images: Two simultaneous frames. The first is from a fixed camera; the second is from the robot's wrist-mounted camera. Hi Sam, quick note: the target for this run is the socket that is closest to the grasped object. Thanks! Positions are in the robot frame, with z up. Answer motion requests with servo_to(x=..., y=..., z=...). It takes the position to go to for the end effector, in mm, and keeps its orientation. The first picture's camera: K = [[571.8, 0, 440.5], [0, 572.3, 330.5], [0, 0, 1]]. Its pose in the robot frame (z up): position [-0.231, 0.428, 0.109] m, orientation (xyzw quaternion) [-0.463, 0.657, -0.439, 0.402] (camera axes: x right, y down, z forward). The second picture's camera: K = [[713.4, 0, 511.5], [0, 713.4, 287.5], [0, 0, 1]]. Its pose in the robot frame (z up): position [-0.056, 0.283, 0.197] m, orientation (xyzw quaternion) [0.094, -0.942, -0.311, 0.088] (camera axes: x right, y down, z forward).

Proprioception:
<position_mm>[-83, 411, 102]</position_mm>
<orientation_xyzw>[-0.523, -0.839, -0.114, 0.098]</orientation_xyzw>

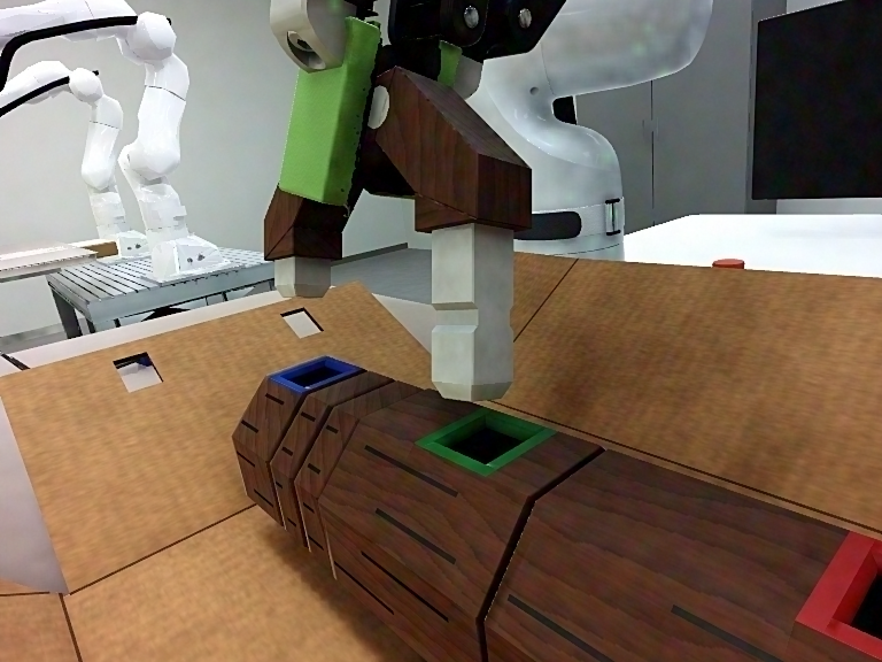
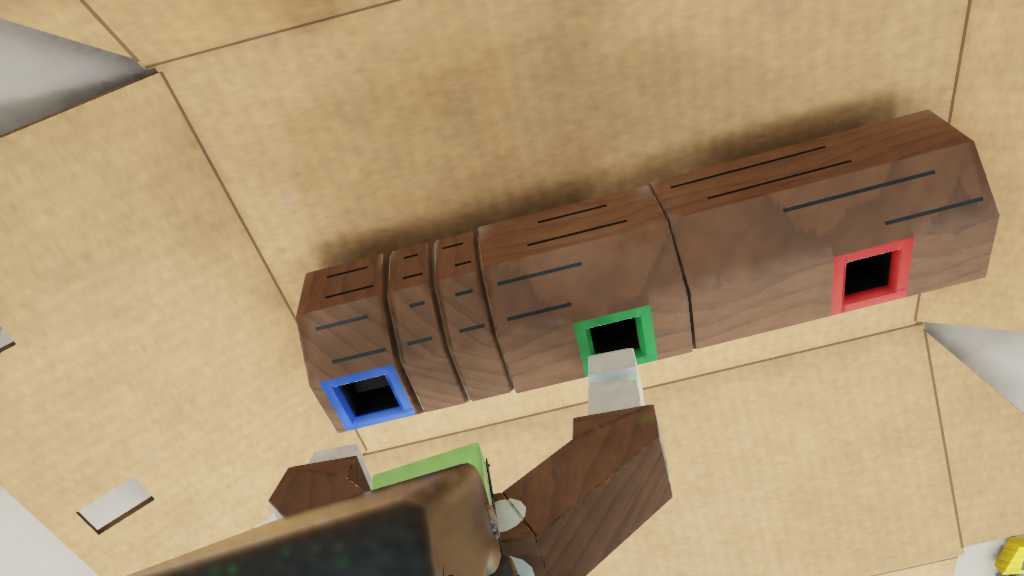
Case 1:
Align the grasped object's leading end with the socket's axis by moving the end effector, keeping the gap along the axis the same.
servo_to(x=-85, y=410, z=102)
